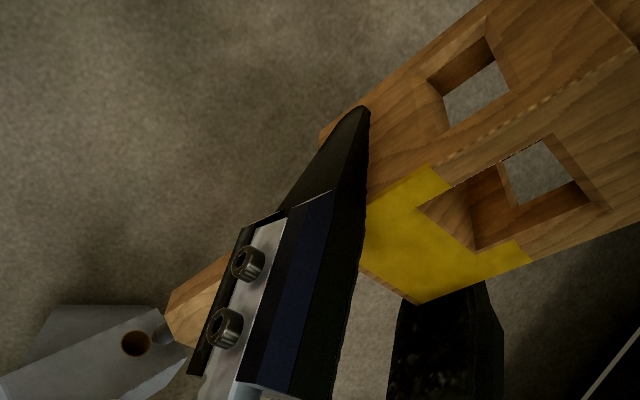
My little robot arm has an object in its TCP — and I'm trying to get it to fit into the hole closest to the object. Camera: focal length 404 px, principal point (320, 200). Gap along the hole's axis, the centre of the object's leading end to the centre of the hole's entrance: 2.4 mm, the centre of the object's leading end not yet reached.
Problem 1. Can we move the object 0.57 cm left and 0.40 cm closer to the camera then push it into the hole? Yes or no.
No. Swing the object's tail end 14° left and 7° farther from the camera, pivoting on its leading end. Then make that move, and slide it straight in.
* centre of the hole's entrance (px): (135, 343)
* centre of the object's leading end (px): (156, 338)
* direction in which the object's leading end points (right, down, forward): [-0.69, 0.46, 0.56]
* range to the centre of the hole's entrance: 18.0 cm
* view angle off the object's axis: 28°
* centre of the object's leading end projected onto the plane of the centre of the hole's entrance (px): (154, 341)
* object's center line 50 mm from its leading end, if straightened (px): (203, 264)
